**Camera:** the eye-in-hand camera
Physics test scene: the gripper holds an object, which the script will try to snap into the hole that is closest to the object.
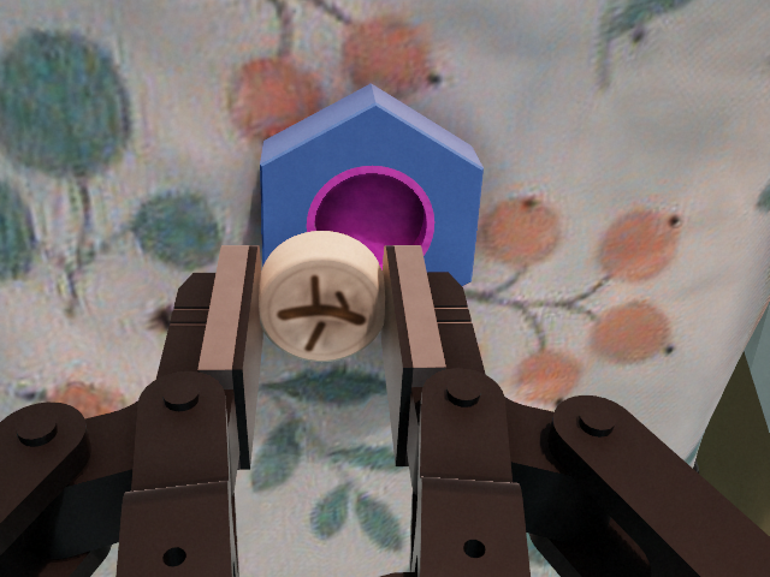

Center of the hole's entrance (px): [370, 226]

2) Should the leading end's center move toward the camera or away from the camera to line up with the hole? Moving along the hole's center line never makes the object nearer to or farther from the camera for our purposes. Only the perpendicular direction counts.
Away

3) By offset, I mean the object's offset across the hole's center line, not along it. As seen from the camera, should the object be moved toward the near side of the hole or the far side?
far
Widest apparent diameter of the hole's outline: 112 px
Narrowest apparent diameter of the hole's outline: 103 px

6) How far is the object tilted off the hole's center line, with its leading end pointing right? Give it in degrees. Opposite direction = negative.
1
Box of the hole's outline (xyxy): [314, 173, 426, 276]
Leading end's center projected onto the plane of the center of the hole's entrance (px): [320, 221]
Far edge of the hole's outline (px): [374, 276]

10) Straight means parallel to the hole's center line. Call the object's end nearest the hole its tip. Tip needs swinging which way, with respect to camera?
Away from the camera.

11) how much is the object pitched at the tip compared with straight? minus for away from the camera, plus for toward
+5°
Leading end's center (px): [322, 283]
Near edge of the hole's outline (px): [366, 173]
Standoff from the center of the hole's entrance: 31.5 mm
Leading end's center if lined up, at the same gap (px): [380, 289]
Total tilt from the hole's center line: 5°
